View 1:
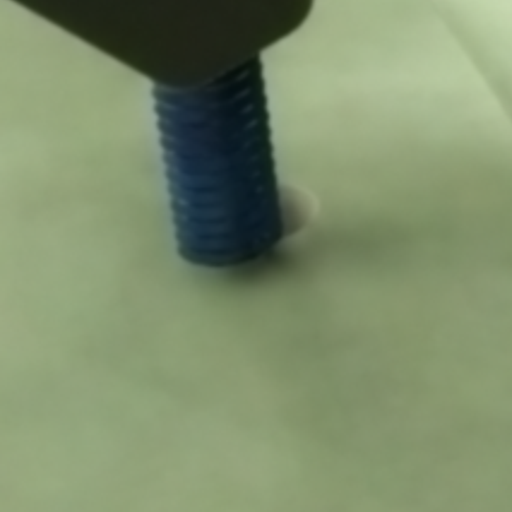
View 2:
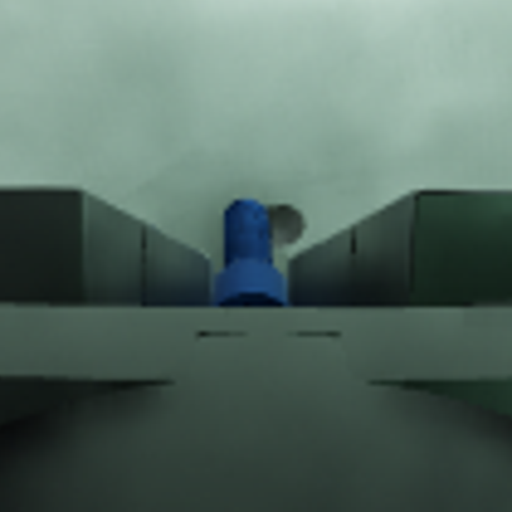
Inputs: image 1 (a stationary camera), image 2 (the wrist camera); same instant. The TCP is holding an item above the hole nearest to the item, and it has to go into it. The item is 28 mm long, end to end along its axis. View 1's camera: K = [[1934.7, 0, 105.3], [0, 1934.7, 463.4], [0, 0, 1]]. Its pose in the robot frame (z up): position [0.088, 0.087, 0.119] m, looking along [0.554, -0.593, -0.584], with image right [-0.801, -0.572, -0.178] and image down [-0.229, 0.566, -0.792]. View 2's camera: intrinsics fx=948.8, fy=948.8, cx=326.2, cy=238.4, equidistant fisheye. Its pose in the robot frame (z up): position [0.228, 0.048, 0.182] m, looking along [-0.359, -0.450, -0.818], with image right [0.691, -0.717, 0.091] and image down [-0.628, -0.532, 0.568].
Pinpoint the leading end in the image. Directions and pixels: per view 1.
(230, 239)
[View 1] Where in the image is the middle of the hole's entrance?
(258, 212)
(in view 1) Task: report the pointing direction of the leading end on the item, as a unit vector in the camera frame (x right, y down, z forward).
[0.16, 0.80, 0.58]
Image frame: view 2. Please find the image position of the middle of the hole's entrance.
(279, 226)
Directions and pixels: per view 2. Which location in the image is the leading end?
(245, 217)
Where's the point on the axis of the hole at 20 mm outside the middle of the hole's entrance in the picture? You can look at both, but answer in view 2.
(285, 297)
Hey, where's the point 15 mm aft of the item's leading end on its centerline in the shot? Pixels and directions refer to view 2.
(248, 271)
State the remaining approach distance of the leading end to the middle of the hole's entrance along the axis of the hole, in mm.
2 mm
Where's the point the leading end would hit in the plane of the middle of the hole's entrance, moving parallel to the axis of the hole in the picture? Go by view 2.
(245, 213)
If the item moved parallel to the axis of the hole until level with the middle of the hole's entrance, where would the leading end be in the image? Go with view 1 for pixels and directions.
(233, 257)
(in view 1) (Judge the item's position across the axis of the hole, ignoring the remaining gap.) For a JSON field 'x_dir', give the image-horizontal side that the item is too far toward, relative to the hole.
left
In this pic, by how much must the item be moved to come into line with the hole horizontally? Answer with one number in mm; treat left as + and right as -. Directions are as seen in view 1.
-2 mm
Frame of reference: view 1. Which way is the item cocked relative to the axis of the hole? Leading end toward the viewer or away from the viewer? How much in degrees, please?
0°
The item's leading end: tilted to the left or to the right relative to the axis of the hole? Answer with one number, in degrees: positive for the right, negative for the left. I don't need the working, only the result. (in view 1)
-1
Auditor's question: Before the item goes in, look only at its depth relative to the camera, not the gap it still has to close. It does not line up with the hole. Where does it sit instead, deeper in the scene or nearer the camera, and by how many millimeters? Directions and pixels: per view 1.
Nearer the camera, 6 mm
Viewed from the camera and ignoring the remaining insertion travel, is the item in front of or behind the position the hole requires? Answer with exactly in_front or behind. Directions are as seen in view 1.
in_front
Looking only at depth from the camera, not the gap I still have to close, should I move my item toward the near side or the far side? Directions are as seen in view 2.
Toward the far side.
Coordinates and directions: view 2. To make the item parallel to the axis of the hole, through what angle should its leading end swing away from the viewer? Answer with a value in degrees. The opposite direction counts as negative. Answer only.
1
